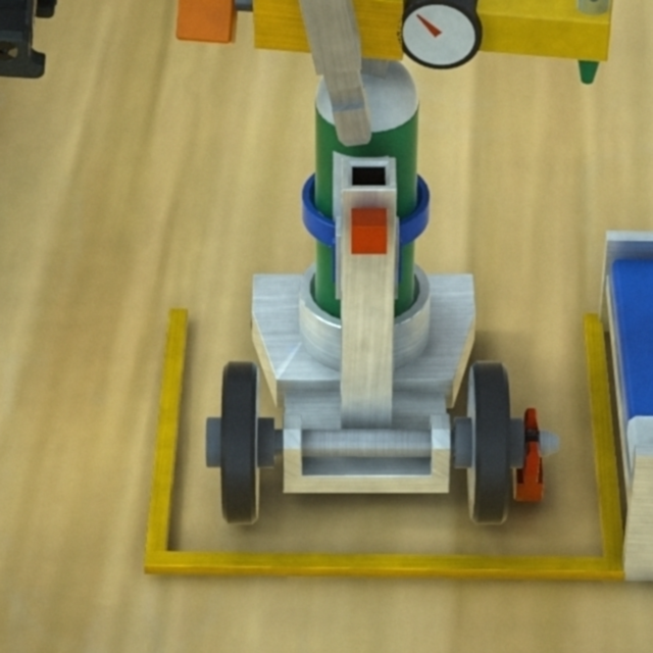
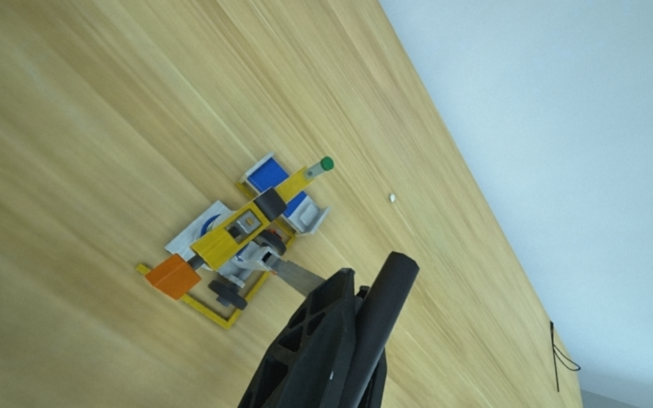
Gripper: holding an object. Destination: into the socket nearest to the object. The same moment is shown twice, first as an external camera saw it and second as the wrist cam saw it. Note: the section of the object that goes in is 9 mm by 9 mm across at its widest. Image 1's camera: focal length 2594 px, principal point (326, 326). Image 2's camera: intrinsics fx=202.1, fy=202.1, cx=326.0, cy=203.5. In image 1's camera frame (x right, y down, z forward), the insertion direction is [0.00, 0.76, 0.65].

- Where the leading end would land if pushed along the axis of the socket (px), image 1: (356, 170)
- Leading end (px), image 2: (270, 261)
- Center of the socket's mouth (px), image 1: (368, 173)
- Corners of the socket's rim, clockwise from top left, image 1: (350, 162), (387, 162), (387, 184), (350, 184)
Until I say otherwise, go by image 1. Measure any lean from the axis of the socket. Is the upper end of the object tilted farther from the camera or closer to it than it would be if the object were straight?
closer
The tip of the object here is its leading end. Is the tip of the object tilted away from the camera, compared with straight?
Yes
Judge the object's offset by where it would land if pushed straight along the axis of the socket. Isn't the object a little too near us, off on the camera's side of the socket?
No
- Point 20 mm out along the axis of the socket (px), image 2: (279, 258)
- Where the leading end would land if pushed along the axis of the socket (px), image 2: (265, 261)
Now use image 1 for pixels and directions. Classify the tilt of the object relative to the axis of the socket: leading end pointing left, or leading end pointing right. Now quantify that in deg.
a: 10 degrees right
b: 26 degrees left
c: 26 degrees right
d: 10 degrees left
a
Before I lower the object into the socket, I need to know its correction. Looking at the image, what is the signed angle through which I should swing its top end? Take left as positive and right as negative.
-10°
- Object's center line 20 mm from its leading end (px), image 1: (345, 85)
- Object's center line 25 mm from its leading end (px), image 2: (284, 269)
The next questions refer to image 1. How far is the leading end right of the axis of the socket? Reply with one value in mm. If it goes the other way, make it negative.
-3.4
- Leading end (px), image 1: (356, 137)
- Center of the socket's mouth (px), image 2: (269, 258)
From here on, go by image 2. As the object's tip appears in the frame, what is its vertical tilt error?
Tip tilted up
